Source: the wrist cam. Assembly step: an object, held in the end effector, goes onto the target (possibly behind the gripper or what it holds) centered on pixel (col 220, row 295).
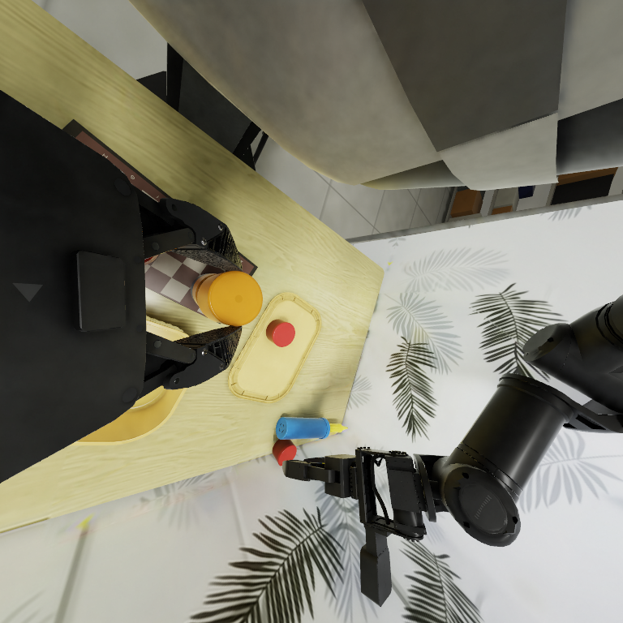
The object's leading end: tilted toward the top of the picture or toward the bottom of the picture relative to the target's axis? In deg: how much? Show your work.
Leading end at (224, 298)
30 mm back along its center line: (235, 298)
If it were straight, that would be at (232, 302)
The difference has a component of 3.1 px toward the top of the picture
At about 1.0 px/mm, that's 3.1 / 1.0 = 3.1 mm
Its tail end leans asin(3.1 / 30) = 6° that way, so its leading end points toward the bottom of the picture
So: Down, 6°
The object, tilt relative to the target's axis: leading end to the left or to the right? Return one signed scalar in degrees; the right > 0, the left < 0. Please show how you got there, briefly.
Leading end at (224, 298)
30 mm back along its center line: (235, 298)
If it were straight, that would be at (232, 302)
The difference has a component of 4.0 px to the right
At about 1.05 px/mm, that's 4.0 / 1.05 = 3.8 mm
Its tail end leans asin(3.8 / 30) = 7° that way, so its leading end points to the left
So: -7
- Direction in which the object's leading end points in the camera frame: [-0.70, -0.06, 0.71]
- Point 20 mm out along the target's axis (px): (224, 297)
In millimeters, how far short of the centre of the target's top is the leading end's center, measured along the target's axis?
Can't tell exactly when looking along the axis: probably 15 to 43 mm. A side view would settle it.
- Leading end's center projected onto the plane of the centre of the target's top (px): (216, 294)
